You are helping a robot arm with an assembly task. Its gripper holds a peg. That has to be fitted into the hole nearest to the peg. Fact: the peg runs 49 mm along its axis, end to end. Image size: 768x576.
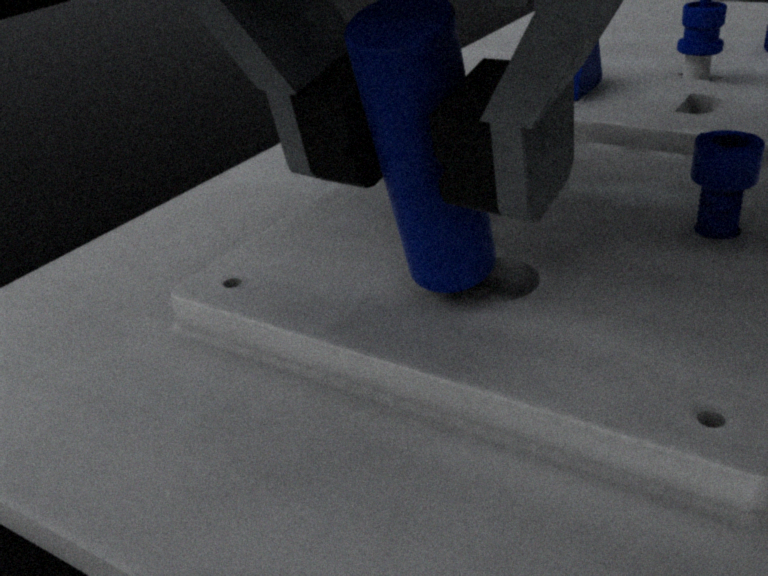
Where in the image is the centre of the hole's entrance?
x=493, y=277
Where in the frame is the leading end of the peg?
x=452, y=262
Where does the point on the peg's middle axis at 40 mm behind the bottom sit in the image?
x=410, y=74
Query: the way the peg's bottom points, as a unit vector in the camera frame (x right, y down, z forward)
[0.22, 0.68, 0.70]
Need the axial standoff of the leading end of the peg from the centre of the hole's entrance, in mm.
5.7 mm
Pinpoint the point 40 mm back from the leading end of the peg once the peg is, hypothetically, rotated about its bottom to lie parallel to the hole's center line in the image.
x=446, y=41
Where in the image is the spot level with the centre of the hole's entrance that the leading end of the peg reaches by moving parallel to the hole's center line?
x=453, y=289
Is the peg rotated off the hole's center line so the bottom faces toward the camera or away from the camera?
Away
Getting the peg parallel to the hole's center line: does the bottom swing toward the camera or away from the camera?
Toward
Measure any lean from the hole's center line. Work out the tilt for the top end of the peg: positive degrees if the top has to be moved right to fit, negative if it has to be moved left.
+7°
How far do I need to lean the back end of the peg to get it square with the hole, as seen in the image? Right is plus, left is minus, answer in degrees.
7°
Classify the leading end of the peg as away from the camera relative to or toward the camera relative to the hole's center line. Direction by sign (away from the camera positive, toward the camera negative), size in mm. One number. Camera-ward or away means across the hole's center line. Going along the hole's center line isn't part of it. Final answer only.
-4.2
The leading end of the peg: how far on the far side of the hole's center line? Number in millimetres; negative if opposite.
-4.2
